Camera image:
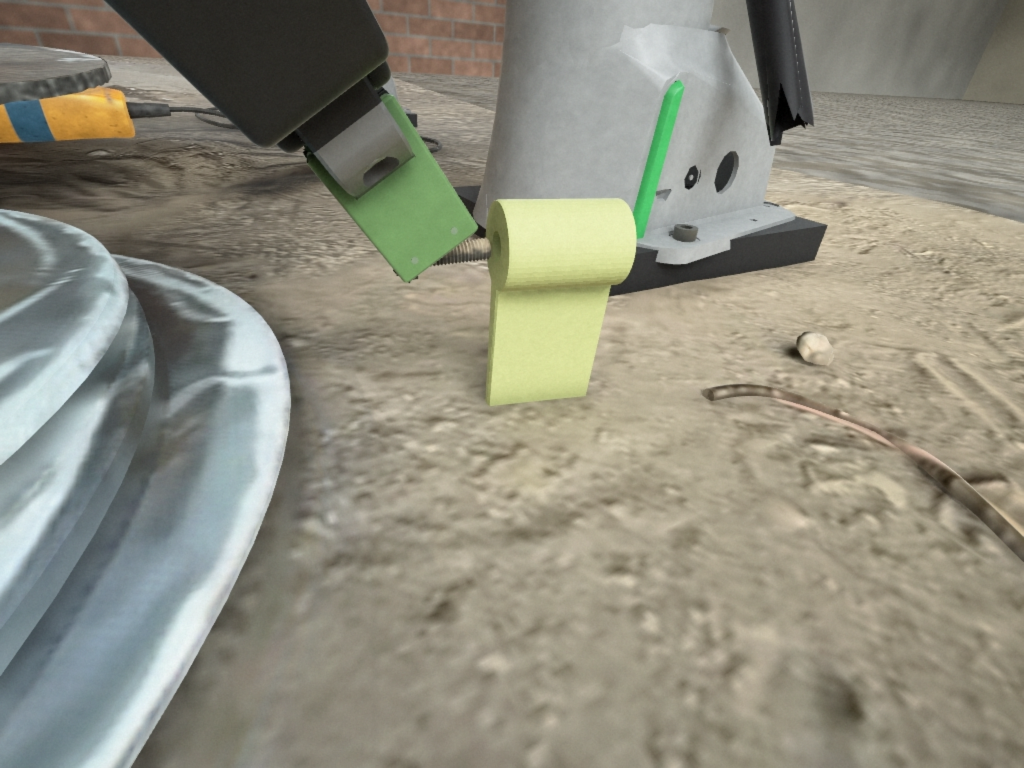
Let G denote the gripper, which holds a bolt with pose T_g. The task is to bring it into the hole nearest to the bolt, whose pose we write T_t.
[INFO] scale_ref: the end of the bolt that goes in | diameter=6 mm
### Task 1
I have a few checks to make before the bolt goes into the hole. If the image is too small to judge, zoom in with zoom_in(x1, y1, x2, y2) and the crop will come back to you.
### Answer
zoom_in(420, 210, 520, 310)
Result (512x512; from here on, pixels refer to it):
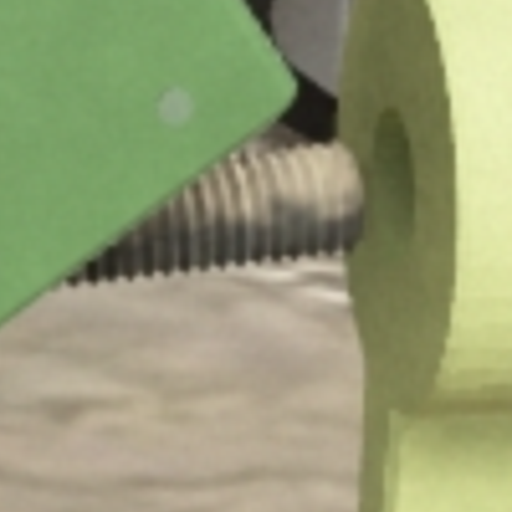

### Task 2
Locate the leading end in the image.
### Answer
(352, 196)

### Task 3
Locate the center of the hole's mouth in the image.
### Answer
(392, 188)

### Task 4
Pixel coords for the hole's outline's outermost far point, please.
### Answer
(371, 189)

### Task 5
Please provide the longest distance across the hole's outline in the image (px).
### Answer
164

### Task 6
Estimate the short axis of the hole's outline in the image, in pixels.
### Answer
43

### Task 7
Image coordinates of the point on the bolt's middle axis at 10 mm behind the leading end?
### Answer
(169, 218)

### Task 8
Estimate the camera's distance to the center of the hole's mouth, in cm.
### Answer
14.5 cm

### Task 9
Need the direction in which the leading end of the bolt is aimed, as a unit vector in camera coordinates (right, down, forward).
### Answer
[0.95, -0.18, 0.24]

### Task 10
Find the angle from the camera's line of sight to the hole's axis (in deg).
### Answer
74

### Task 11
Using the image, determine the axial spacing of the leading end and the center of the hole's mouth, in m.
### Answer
0.0022

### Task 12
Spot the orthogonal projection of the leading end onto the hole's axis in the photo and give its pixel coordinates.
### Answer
(352, 189)

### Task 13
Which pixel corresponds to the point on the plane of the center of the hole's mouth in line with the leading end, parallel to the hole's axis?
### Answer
(391, 194)

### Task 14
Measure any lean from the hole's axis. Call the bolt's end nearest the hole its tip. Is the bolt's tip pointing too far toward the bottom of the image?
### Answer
No

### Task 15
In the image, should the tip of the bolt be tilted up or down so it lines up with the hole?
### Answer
down

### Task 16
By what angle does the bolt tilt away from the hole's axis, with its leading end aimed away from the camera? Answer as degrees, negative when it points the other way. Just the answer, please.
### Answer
-1
